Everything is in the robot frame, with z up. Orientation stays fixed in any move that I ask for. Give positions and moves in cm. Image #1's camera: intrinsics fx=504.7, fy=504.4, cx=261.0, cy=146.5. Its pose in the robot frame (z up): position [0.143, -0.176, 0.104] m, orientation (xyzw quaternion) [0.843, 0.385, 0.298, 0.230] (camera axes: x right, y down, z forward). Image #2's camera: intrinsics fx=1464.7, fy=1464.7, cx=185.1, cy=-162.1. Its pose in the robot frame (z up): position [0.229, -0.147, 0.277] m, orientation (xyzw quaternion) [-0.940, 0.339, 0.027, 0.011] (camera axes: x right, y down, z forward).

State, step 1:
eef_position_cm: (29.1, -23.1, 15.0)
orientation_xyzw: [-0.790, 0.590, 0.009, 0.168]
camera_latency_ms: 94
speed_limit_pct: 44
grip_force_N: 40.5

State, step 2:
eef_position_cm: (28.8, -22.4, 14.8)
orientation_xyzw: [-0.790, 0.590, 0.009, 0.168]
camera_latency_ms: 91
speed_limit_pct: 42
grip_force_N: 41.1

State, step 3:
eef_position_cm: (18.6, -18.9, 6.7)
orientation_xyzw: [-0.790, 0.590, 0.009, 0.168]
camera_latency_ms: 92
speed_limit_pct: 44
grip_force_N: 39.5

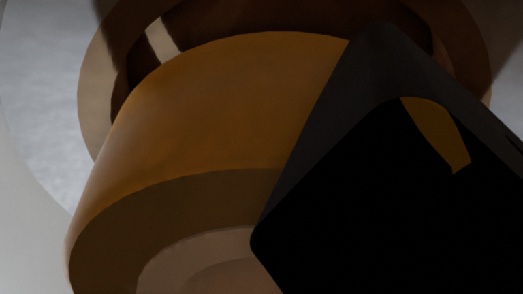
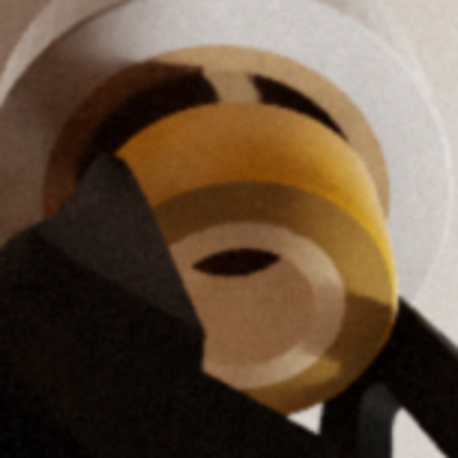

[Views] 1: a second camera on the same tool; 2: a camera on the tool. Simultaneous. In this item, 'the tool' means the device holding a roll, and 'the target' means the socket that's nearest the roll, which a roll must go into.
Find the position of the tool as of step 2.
(28.8, -22.4, 14.8)
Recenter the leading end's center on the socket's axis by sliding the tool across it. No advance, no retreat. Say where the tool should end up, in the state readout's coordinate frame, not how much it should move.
(18.4, -18.8, 6.7)
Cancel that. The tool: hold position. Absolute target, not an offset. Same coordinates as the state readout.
(18.6, -18.9, 6.7)
